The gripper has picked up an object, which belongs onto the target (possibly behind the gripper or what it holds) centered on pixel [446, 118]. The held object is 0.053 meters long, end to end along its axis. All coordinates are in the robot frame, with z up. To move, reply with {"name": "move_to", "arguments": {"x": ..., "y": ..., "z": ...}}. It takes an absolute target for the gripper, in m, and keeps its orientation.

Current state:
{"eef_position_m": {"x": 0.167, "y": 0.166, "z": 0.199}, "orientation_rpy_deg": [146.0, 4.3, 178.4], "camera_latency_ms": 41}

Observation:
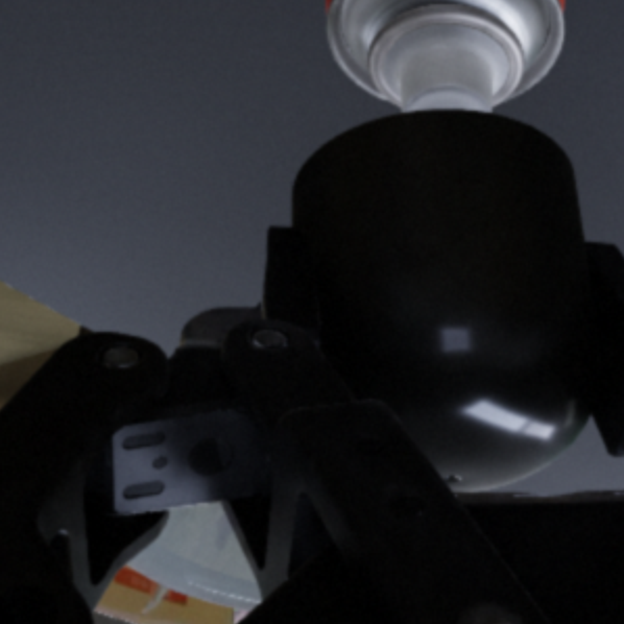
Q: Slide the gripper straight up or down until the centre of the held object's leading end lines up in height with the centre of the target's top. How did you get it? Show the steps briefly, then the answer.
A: Now at {"x": 0.167, "y": 0.166, "z": 0.199}
Move by {"x": 0.000, "y": 0.000, "z": -0.020}
x: 0.167 + 0.000 = 0.167
y: 0.166 + 0.000 = 0.166
z: 0.199 - 0.020 = 0.179
Final answer: {"name": "move_to", "arguments": {"x": 0.167, "y": 0.166, "z": 0.179}}
